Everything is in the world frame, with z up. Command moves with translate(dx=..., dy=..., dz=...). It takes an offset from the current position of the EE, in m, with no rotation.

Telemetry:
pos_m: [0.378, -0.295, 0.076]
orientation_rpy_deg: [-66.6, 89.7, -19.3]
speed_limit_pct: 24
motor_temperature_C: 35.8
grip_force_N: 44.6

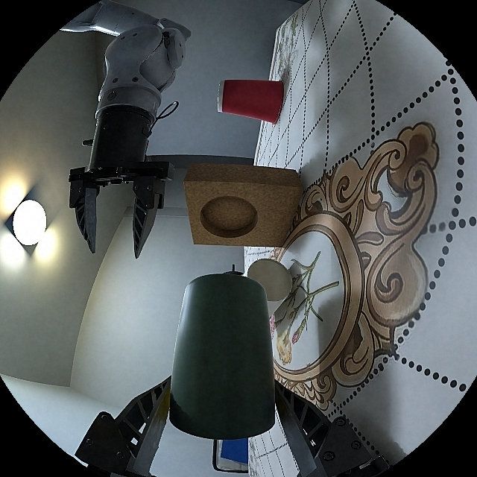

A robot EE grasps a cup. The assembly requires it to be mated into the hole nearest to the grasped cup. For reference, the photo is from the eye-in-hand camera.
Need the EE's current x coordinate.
0.378

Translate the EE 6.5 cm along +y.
translate(dx=0.000, dy=0.065, dz=0.000)

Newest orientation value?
[-66.6, 89.7, -19.3]
